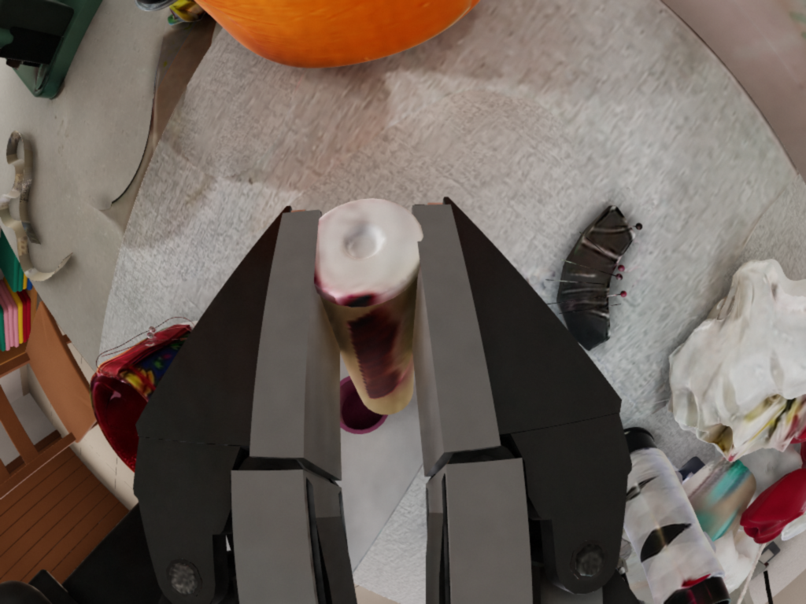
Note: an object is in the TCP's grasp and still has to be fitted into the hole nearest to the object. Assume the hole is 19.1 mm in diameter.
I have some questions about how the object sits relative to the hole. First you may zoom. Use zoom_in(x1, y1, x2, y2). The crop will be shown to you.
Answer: zoom_in(300, 270, 470, 440)
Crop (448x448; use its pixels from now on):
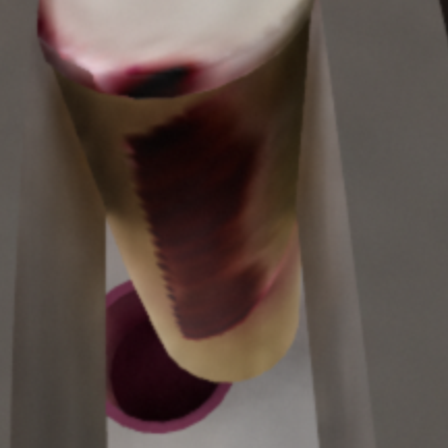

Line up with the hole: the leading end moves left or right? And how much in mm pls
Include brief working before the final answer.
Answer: Leading end at (227, 314), hole at (158, 352)
Gap along the axis ≈ 16.0 mm
Pushed straight in, it lands at (232, 340)
Its miss has a component of 73.9 px right
Scale that way ≈ 7.34 px/mm
Offset = 73.9 / 7.34 = 10.1 mm
=> 10.1 mm left

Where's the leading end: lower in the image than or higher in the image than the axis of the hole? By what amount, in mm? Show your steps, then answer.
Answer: Leading end at (227, 314), hole at (158, 352)
Gap along the axis ≈ 16.0 mm
Pushed straight in, it lands at (232, 340)
Its miss has a component of 13.7 px up in the image
Scale that way ≈ 7.14 px/mm
Offset = 13.7 / 7.14 = 1.9 mm
=> 1.9 mm higher

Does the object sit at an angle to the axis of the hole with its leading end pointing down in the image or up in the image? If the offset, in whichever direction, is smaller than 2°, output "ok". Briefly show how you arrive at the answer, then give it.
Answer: Leading end at (227, 314)
50 mm back along its center line: (193, 115)
If it were straight, that would be at (198, 154)
The difference has a component of 40.5 px up in the image
At about 12.93 px/mm, that's 40.5 / 12.93 = 3.1 mm
Its rear end leans asin(3.1 / 50) = 4° that way, so its leading end points down in the image
=> down

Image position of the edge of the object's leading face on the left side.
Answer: (155, 313)

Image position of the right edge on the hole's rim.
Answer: (228, 353)

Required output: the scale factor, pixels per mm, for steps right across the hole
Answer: 7.3

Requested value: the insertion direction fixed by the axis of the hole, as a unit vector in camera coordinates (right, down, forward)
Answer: [0.00, 0.45, 0.89]

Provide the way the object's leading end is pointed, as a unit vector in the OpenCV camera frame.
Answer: [0.01, 0.51, 0.86]

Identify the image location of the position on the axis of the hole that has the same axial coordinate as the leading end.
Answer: (143, 328)
